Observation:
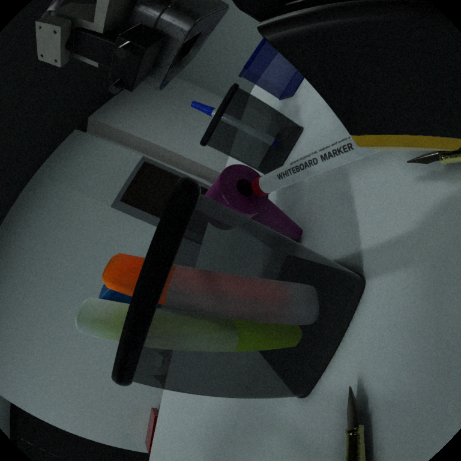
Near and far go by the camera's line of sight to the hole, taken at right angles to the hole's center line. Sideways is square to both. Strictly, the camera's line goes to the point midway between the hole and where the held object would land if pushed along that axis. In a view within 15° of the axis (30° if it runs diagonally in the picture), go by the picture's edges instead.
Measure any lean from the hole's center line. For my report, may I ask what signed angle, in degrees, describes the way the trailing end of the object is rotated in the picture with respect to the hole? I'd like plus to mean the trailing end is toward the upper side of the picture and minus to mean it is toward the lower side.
-10.8°

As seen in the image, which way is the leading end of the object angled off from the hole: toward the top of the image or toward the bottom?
top

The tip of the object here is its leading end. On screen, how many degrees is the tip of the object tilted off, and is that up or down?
10.8°, up

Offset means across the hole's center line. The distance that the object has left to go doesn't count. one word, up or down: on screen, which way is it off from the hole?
down

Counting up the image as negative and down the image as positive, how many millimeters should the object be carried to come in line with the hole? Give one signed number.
-6.1 mm

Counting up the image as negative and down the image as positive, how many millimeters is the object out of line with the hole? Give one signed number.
+6.1 mm

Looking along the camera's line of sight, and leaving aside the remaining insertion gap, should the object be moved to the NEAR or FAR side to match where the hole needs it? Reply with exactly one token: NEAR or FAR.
NEAR

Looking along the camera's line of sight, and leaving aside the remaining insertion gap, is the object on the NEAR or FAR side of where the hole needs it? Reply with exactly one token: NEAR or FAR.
FAR

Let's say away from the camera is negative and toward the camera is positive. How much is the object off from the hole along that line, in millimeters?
-3.7 mm
